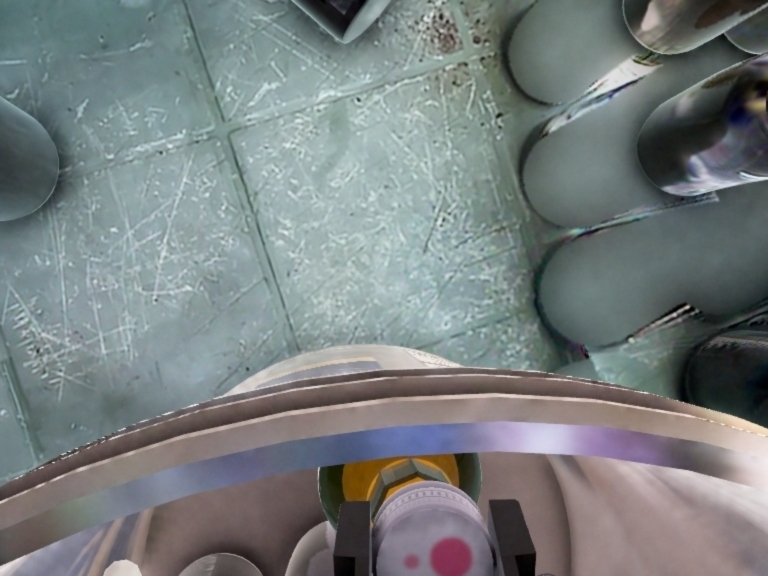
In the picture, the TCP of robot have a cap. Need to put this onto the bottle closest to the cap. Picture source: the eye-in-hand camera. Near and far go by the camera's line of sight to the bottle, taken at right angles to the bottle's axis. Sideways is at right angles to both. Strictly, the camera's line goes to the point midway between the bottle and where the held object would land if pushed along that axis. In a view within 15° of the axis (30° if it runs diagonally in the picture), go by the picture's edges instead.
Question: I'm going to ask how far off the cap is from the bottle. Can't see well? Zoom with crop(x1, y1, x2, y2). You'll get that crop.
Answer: crop(360, 396, 540, 576)
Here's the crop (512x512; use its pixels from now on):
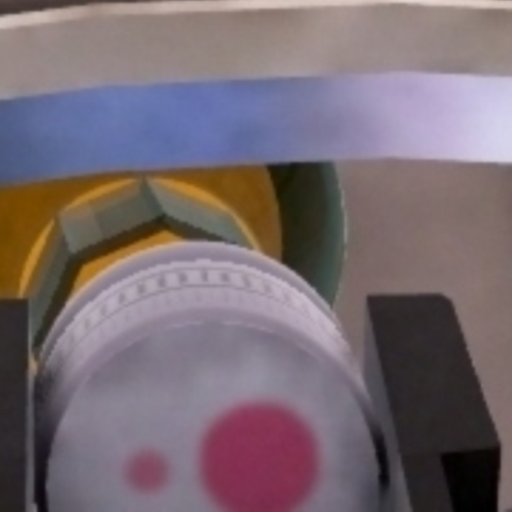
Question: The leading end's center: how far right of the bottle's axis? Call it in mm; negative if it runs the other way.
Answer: 0.6
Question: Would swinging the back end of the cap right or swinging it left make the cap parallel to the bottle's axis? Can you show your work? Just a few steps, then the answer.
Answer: Leading end at (196, 404)
10 mm back along its center line: (205, 447)
If it were straight, that would be at (215, 445)
The difference has a component of 10.6 px left
At about 12.04 px/mm, that's 10.6 / 12.04 = 0.9 mm
Its back end leans asin(0.9 / 10) = 5° that way, so its leading end points right
Answer: right
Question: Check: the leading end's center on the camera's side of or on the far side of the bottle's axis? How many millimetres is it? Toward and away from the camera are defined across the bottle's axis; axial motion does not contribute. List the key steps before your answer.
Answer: Leading end at (196, 404), bottle at (162, 347)
Gap along the axis ≈ 2.8 mm
Pushed straight on, it lands at (191, 393)
Its miss has a component of 54.6 px away from the camera
Scale that way ≈ 11.02 px/mm
Offset = 54.6 / 11.02 = 5.0 mm
Answer: 5.0 mm to the far side
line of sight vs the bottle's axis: 19°
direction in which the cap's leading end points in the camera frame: [-0.01, -0.01, 1.00]
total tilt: 5°
